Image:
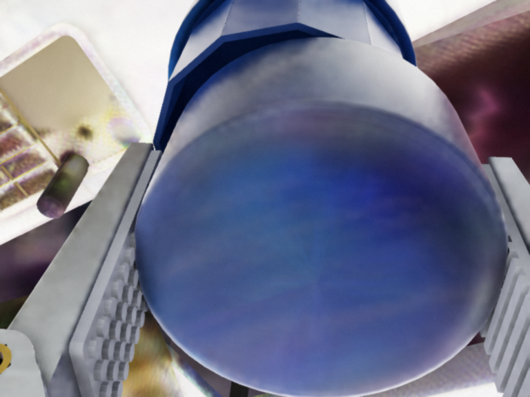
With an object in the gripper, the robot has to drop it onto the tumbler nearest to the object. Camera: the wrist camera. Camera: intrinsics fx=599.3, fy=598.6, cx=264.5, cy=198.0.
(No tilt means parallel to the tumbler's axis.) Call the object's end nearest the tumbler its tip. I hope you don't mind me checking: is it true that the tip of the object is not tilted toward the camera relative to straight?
Yes
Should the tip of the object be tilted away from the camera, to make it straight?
No
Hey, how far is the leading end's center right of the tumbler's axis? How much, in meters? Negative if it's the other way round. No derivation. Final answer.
0.0070
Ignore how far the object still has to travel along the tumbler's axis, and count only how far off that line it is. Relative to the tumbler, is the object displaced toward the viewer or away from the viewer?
Away from the viewer
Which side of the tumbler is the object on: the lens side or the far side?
the far side
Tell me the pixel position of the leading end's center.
[315, 182]
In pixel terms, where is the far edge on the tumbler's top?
[283, 254]
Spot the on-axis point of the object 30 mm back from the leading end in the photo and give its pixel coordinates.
[316, 267]
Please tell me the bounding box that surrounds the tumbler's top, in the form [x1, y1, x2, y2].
[154, 22, 420, 254]
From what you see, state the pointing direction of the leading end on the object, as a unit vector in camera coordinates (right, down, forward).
[0.07, -0.54, 0.84]
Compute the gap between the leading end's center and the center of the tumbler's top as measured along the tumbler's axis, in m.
0.0031 m
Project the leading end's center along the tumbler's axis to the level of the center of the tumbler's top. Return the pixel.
[315, 174]
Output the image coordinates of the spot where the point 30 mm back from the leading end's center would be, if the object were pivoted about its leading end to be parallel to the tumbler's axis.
[315, 273]
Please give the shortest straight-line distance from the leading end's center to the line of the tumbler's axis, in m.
0.0087 m
